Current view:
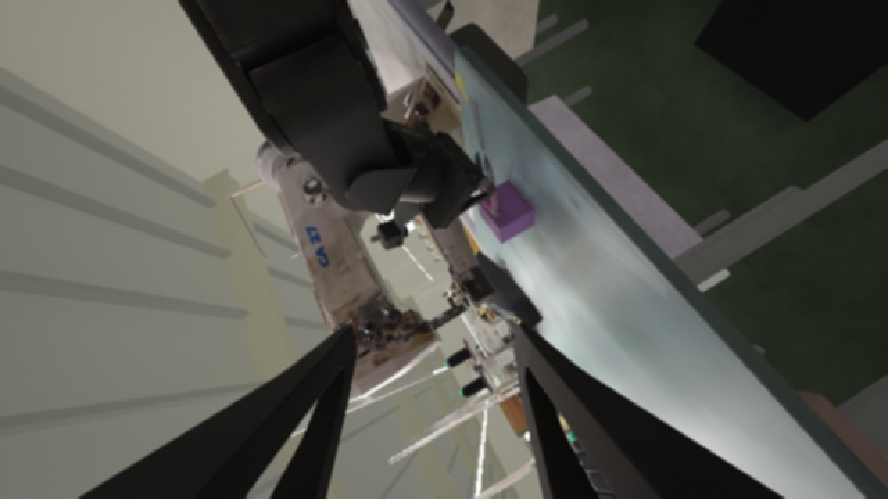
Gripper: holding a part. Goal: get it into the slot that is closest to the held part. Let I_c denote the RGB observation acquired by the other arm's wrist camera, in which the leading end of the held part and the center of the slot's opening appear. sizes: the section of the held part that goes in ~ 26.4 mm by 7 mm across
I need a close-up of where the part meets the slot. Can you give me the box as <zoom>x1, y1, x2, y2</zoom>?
<zoom>400, 120, 540, 260</zoom>
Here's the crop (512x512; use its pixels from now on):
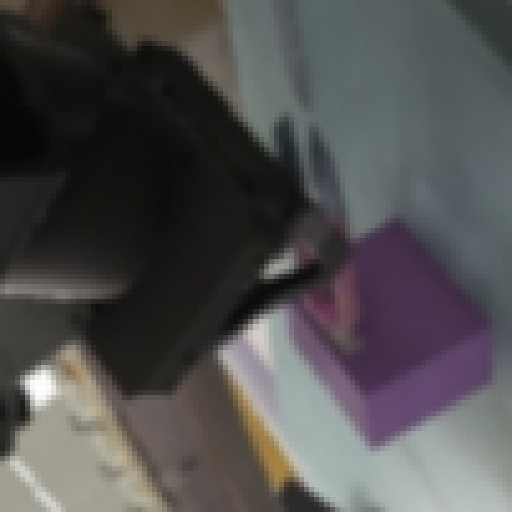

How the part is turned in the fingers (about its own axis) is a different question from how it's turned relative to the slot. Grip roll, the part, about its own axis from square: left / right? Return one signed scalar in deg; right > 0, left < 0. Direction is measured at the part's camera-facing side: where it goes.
11

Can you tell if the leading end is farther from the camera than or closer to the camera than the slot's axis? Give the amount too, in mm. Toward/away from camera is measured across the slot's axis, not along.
Hard to tell from this view: probably between 3.0 mm closer and 8.0 mm farther. I'd look again from closer, or from another side.

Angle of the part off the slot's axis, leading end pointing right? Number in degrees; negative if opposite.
0

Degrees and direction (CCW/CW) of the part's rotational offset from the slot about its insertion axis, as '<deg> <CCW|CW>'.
14 CCW

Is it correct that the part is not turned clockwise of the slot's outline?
Yes
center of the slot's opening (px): (332, 324)
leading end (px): (333, 321)
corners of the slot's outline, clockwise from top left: (305, 306), (323, 295), (360, 343), (341, 353)
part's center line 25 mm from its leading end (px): (325, 282)
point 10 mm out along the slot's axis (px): (329, 309)
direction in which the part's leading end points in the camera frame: [0.25, 0.46, 0.85]

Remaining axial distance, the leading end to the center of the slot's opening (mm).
Hard to tell at this size: probably 0 to 40 mm. A closer look would settle it.
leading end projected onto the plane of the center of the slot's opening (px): (333, 323)
